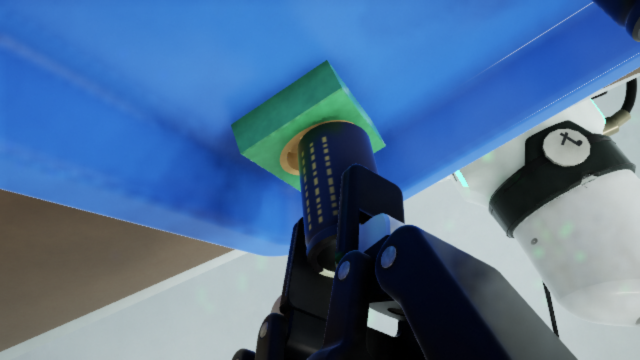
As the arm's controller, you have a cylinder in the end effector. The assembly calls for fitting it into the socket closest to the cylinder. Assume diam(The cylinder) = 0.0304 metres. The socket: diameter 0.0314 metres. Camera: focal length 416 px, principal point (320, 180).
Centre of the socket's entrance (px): (320, 149)
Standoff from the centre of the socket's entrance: 6.7 mm
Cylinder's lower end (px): (333, 147)
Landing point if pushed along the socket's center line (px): (328, 135)
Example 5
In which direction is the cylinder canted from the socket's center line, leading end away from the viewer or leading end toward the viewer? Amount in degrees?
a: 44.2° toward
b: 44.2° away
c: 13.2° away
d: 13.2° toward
c
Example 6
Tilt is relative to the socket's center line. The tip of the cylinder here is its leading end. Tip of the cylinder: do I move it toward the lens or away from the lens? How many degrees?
Toward the lens, 13.2°
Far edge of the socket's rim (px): (328, 165)
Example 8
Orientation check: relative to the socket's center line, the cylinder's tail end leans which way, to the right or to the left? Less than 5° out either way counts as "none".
Left
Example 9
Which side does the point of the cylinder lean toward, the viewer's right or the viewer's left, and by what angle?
The viewer's right, 11.4°
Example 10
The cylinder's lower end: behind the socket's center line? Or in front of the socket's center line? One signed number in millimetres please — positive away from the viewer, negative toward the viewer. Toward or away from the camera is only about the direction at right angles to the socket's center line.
-7.9
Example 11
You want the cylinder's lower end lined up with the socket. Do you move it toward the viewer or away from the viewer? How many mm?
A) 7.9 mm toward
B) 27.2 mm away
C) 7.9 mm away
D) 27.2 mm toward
C
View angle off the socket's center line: 57.6°
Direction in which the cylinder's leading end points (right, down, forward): [-0.10, -0.76, 0.64]
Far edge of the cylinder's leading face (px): (342, 170)
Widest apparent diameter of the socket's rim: 72 px
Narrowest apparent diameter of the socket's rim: 39 px
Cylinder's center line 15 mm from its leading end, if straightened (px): (347, 176)
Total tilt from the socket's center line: 17.3°
